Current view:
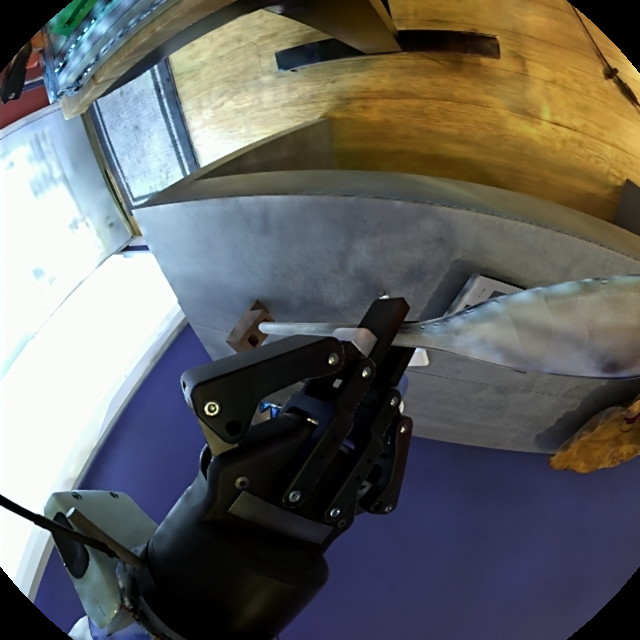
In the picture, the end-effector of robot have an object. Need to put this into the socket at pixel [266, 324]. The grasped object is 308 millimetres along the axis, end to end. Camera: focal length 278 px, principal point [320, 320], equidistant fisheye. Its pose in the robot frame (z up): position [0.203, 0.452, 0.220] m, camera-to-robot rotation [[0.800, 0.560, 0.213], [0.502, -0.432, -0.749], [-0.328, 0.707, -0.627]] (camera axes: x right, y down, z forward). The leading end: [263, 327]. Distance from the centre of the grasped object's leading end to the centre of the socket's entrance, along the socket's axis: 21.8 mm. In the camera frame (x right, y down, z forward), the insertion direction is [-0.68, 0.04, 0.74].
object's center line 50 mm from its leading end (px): [286, 327]
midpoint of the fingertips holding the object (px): [400, 314]
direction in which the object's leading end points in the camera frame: [-0.57, 0.02, 0.82]
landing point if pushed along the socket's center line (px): [253, 328]
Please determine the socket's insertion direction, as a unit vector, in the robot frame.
[-0.36, -0.91, -0.21]
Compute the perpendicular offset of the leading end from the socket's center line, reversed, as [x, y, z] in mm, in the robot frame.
[9.9, -0.7, -13.9]
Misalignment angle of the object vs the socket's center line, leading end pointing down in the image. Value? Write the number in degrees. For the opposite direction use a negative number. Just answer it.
-1
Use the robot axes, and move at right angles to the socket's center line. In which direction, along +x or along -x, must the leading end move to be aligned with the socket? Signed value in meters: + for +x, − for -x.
0.0099
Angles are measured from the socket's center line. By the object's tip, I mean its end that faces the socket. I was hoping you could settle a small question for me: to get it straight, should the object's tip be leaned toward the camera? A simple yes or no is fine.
Yes
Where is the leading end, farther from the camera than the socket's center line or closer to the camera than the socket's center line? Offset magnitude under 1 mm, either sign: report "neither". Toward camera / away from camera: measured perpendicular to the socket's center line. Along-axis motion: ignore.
closer
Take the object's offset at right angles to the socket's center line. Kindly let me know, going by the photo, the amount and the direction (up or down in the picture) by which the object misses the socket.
Down, 3.7 mm
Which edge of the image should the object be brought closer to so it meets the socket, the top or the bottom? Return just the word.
top
